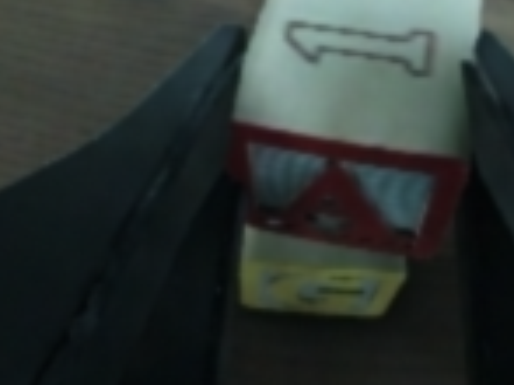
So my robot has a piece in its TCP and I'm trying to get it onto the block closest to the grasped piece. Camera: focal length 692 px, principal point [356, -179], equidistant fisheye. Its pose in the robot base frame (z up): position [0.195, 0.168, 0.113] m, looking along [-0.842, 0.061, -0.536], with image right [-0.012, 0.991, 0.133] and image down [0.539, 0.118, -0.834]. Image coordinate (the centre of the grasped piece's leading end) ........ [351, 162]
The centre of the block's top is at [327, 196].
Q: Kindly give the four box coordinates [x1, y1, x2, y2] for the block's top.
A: [242, 122, 406, 273]
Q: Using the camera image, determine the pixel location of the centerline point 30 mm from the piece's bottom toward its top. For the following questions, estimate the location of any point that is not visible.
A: [364, 44]
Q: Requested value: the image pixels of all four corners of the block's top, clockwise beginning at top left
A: [258, 122], [401, 135], [406, 273], [242, 261]
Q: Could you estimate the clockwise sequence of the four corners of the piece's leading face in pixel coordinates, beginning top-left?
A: [285, 75], [449, 102], [432, 260], [237, 225]
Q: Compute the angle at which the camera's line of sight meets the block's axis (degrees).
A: 27 deg
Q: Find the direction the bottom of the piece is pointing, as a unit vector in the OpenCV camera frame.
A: [-0.06, 0.85, 0.52]
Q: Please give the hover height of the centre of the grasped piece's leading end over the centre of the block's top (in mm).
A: 23.7 mm
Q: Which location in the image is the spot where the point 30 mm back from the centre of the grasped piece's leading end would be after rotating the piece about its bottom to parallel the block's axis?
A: [382, 50]
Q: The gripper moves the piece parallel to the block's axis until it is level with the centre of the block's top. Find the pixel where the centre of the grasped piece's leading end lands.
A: [335, 221]
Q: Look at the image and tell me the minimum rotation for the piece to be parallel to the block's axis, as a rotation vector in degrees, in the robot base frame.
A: [-4, 1, 0]
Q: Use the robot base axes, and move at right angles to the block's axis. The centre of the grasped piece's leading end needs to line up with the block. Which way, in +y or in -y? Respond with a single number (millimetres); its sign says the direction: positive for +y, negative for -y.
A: -1.6
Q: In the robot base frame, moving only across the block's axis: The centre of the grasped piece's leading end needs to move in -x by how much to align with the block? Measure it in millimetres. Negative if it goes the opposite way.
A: 5.3
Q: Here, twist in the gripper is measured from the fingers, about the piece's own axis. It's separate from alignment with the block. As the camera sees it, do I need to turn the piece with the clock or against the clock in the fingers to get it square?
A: against
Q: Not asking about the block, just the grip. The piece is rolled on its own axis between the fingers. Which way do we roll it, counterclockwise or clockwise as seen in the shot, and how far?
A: Counterclockwise, 9°
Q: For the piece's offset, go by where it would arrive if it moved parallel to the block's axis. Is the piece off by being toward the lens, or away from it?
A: Toward the lens, 4.9 mm.
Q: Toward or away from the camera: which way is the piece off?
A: Toward the camera
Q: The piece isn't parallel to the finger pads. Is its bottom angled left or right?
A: left
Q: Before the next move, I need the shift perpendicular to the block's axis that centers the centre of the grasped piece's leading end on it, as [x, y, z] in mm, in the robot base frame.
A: [-5.3, -1.6, 0.0]
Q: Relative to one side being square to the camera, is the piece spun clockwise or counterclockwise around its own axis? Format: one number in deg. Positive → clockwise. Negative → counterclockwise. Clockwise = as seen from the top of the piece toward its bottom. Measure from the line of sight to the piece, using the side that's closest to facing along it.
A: 5
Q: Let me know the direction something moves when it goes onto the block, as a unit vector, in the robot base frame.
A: [0.00, 0.00, -1.00]
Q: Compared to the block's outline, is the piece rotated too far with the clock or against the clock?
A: with
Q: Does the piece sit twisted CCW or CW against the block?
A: It sits twisted 9° CW.
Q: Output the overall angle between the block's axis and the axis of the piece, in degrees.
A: 4 deg
